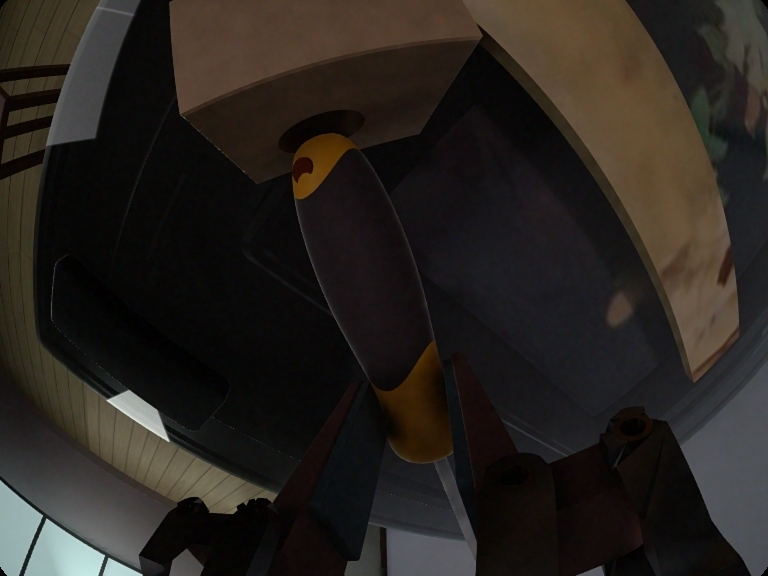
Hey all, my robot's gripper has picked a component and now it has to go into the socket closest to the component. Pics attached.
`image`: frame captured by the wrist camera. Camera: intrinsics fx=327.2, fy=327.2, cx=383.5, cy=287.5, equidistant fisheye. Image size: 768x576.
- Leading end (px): (318, 140)
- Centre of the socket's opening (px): (321, 133)
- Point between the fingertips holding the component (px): (414, 397)
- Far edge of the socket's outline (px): (326, 147)
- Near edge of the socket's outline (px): (316, 114)
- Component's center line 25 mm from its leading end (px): (344, 210)
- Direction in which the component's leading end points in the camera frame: [-0.35, -0.93, -0.11]
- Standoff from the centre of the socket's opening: 1.5 mm
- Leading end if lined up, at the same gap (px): (323, 137)
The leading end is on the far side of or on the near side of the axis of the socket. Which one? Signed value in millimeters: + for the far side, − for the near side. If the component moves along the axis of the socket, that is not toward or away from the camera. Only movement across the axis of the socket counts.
+1.9
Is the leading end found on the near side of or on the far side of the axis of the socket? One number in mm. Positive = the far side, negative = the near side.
+1.9
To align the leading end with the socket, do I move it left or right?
Right
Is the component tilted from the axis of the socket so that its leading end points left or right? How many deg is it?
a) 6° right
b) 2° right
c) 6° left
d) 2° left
d
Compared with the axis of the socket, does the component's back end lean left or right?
Right
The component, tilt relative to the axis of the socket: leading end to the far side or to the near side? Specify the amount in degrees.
Far side, 1°
